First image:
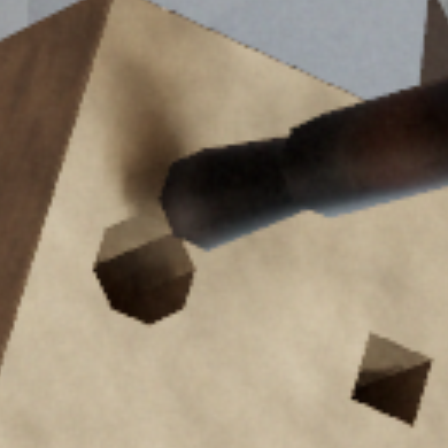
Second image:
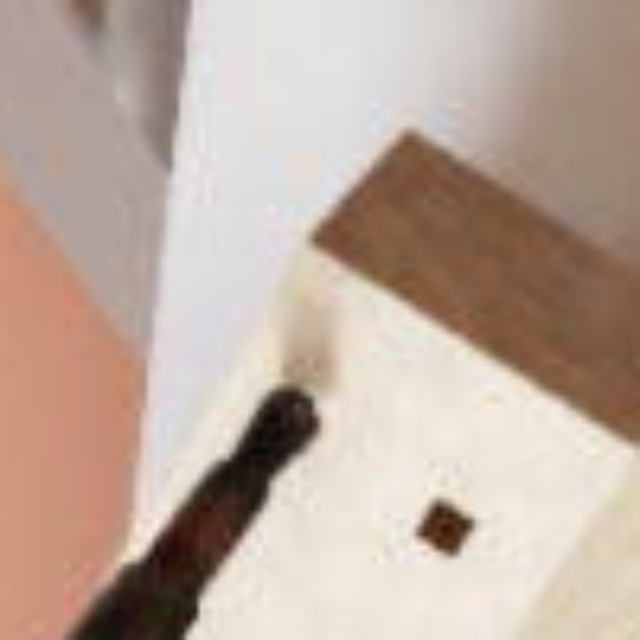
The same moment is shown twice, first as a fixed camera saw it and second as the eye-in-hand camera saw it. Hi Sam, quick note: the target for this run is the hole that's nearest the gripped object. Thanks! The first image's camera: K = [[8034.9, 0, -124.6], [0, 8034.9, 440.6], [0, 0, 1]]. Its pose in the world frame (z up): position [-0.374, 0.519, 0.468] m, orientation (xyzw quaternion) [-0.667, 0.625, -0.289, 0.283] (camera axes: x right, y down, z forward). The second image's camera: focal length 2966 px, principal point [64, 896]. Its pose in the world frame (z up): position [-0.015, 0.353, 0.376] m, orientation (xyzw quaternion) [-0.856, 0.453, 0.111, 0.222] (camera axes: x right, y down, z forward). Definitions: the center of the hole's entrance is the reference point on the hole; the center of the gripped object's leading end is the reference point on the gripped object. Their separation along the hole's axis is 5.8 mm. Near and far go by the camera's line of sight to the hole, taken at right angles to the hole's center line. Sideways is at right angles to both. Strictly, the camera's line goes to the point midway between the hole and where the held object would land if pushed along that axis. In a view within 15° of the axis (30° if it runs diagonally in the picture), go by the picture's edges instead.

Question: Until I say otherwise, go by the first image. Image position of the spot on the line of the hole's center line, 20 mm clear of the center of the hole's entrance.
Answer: [276, 212]

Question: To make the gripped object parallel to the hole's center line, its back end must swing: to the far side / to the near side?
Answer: Far side

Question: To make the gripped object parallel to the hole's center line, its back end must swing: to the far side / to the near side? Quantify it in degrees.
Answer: Far side, 3°

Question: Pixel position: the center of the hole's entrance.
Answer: [144, 269]

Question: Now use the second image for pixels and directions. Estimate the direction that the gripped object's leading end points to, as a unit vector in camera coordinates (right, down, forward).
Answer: [0.32, -0.49, 0.81]

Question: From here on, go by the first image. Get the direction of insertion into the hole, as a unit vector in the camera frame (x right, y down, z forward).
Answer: [-0.41, 0.17, 0.90]

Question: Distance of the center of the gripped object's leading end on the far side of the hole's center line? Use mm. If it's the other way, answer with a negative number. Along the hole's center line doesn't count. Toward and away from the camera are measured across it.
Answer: 2.8

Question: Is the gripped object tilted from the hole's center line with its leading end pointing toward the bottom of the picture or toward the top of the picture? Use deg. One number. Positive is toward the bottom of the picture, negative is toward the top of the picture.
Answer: -3

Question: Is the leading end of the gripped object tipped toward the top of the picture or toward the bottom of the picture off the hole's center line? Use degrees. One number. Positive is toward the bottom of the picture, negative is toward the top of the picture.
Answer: -3

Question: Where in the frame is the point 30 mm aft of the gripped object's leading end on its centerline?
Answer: [395, 146]

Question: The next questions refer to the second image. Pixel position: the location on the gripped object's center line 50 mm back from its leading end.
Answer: [143, 615]

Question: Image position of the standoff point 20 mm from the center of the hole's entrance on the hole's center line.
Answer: [238, 486]

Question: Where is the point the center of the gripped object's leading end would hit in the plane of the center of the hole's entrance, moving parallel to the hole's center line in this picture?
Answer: [303, 397]

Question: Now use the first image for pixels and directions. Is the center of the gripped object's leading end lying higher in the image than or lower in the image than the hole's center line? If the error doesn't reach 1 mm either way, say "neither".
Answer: Higher

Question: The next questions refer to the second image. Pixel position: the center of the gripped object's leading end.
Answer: [291, 413]

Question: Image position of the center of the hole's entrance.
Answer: [284, 426]

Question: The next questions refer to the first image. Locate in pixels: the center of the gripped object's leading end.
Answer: [198, 201]

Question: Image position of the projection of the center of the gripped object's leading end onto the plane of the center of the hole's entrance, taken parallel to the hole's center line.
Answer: [161, 218]
